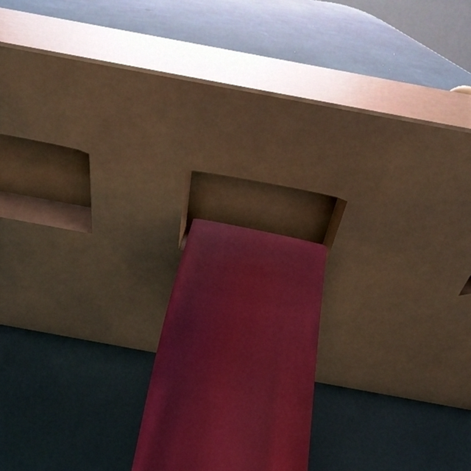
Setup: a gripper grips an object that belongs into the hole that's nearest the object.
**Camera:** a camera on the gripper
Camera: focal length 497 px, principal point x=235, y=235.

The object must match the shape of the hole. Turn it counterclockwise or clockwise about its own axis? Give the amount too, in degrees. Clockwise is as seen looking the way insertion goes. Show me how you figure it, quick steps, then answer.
Across its leading end, its midline runs from x=189, y=245 to x=317, y=271
Matched to the hole, that would run from x=189, y=246 to x=317, y=270
So it's rolled about 1° clockwise
=> Counterclockwise, 1°
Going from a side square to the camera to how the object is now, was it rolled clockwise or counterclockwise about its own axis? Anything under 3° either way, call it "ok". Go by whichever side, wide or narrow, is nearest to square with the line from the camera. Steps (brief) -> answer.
Across its leading end, its midline runs from x=189, y=245 to x=317, y=271
Square to the camera, that would run from x=189, y=249 to x=318, y=267
So it's rolled about 5° clockwise
=> Clockwise
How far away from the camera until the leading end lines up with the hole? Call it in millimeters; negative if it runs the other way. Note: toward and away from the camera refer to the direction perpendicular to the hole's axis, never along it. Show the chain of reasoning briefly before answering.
Leading end at x=253, y=258, hole at x=258, y=225
Gap along the axis ≈ 2.2 mm
Pushed straight in, it lands at x=254, y=252
Its miss has a component of 27.7 px away from the camera
Scale that way ≈ 3.2 px/mm
Offset = 27.7 / 3.2 = 8.7 mm
=> -8.7
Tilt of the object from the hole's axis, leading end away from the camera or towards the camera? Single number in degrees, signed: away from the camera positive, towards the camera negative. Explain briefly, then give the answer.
Leading end at x=253, y=258
30 mm back along its center line: x=239, y=359
If it were straight, that would be at x=242, y=353
The difference has a component of 6.7 px away from the camera
At about 3.19 px/mm, that's 6.7 / 3.19 = 2.1 mm
Its back end leans asin(2.1 / 30) = 4° that way, so its leading end points towards the camera
=> -4
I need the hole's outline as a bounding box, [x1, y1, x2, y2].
[178, 167, 348, 275]
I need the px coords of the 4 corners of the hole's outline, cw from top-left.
x=186, y=167, x=348, y=197, x=321, y=275, x=178, y=249
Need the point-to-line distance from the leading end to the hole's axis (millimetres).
8.7 mm
